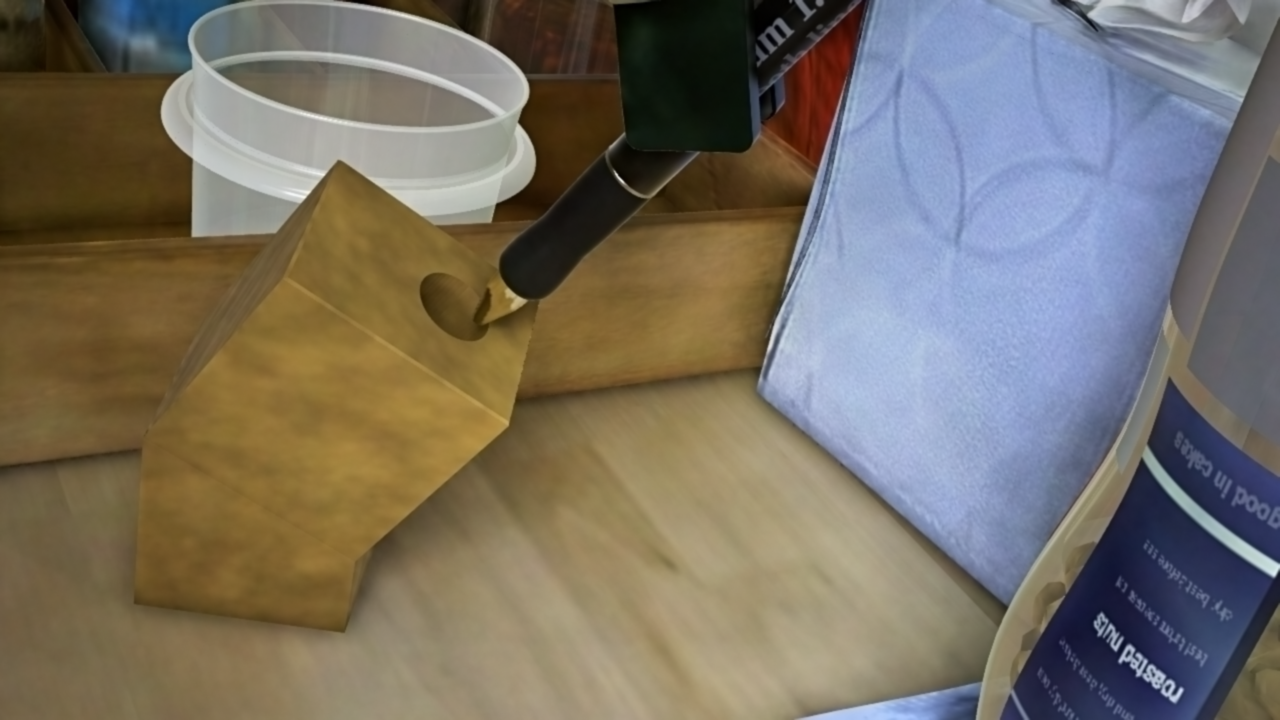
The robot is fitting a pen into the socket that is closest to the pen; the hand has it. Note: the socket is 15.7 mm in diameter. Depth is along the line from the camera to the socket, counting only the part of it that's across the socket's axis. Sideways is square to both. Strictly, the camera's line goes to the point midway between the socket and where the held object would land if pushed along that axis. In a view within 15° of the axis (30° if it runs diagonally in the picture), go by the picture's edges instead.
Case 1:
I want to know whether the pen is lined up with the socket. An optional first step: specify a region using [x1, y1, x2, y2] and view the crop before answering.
[360, 210, 600, 450]
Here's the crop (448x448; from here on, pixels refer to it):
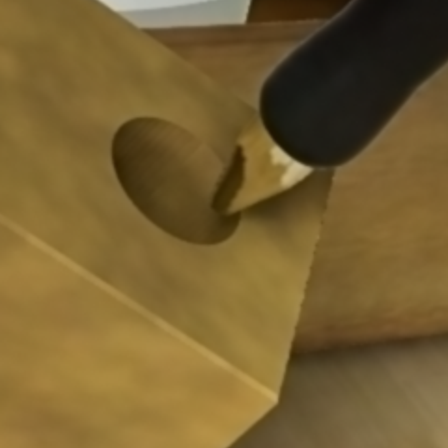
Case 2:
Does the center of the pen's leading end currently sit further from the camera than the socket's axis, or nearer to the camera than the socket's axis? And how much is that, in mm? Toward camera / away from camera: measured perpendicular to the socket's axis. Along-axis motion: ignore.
0.8 mm further
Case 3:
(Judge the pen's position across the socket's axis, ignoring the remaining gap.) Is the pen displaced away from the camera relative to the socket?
Yes
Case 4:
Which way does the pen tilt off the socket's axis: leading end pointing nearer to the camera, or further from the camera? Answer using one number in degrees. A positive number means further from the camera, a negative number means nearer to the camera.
-0.3
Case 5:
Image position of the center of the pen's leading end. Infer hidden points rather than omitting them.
(219, 205)
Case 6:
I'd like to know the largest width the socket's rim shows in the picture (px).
155
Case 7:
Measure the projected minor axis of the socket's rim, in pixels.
93
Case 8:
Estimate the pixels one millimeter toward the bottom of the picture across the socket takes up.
9.9
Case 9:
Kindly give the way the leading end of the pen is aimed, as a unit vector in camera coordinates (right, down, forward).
[-0.64, 0.54, 0.55]
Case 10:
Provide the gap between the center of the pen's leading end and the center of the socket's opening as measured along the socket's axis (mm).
0.9
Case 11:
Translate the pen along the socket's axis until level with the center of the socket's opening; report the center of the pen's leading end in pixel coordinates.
(213, 210)
